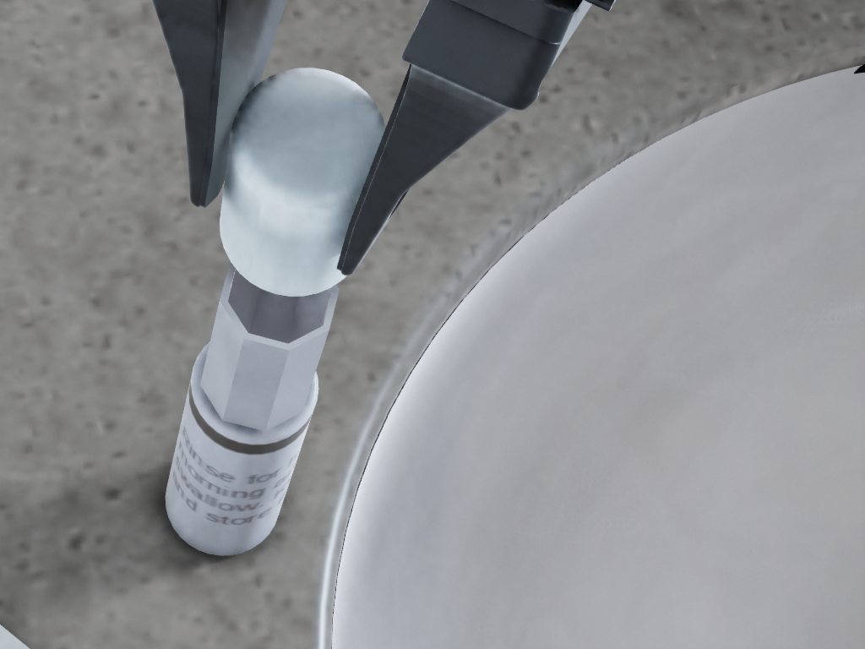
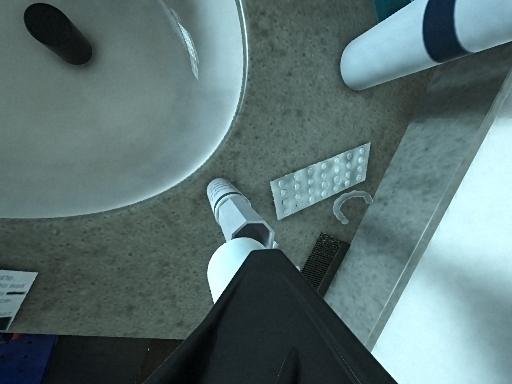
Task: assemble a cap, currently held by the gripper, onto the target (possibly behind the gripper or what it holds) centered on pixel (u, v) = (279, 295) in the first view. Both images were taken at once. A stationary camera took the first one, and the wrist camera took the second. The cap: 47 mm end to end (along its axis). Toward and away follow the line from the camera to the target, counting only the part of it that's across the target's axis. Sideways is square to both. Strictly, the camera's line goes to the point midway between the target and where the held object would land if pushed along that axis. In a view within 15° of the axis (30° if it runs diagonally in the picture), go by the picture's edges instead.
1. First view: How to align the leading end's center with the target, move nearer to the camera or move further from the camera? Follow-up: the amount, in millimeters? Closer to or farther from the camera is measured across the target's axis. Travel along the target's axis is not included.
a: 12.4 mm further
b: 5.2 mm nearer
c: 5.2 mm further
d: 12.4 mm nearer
d
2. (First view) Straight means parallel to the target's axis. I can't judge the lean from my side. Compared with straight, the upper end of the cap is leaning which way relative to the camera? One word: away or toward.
toward
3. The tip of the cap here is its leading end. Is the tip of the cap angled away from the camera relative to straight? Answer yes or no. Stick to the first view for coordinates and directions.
yes
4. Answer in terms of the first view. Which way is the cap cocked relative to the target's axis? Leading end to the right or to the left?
right
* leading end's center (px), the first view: x=292, y=232
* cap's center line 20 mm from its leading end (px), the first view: x=300, y=192
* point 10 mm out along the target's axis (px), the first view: x=285, y=273
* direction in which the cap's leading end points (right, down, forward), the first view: [-0.12, 0.36, 0.93]
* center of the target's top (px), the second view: x=253, y=241
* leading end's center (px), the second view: x=237, y=264
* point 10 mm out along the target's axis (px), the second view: x=259, y=251
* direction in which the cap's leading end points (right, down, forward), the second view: [-0.39, -0.20, 0.90]
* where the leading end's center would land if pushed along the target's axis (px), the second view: x=235, y=259
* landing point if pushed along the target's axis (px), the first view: x=290, y=241
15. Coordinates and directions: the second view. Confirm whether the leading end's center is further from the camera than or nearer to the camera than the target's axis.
further
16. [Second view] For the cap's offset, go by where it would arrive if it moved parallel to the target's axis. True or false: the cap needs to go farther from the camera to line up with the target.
False
